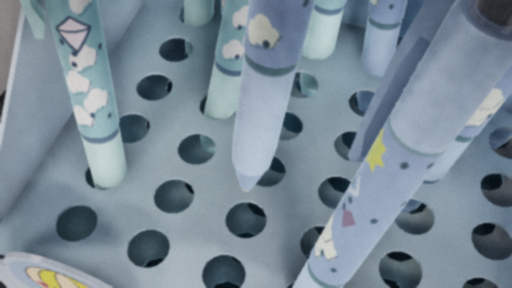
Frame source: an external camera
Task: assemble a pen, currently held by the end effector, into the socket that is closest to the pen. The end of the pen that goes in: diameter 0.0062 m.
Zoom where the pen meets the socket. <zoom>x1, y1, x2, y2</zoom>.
<zoom>200, 100, 350, 250</zoom>
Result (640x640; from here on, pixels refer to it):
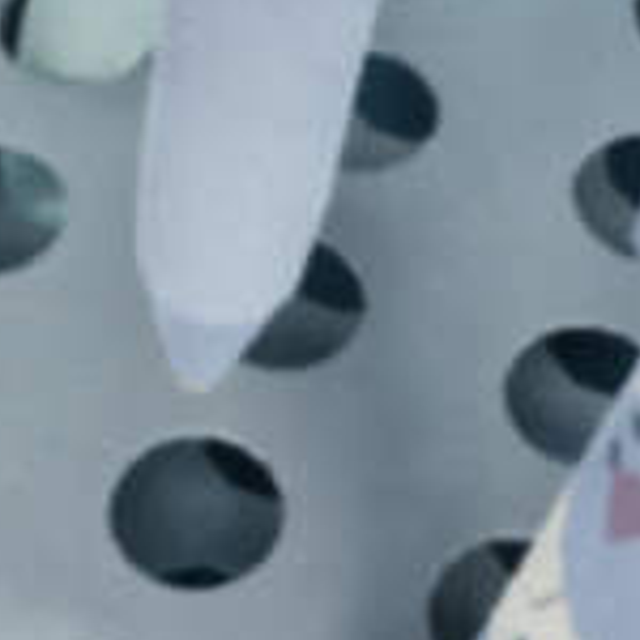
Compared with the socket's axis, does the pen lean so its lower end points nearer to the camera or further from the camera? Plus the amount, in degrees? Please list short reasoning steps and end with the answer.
If it were straight, the pen would be seen about 29° from end-on
It's seen about 30° from end-on
Its back end leans 30 - 29 = 1° further from the camera, so its lower end points nearer to the camera
Final answer: 1° nearer
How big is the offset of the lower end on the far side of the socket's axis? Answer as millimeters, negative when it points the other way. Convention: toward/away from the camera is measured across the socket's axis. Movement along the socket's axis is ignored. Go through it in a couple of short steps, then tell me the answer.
Lower end at (196, 376), socket at (196, 508)
Gap along the axis ≈ 17.9 mm
Pushed straight in, it lands at (203, 509)
Its miss has a component of 1.0 px nearer to the camera
Scale that way ≈ 13.74 px/mm
Offset = 1.0 / 13.74 = 0.1 mm
Final answer: -0.1
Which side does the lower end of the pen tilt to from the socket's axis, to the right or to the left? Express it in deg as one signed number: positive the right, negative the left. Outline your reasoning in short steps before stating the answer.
Lower end at (196, 376)
30 mm back along its center line: (254, 80)
If it were straight, that would be at (181, 86)
The difference has a component of 72.9 px to the right
At about 19.85 px/mm, that's 72.9 / 19.85 = 3.7 mm
Its back end leans asin(3.7 / 30) = 7° that way, so its lower end points to the left
Final answer: -7
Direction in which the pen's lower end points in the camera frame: [-0.11, 0.56, 0.82]
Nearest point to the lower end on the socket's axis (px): (188, 376)
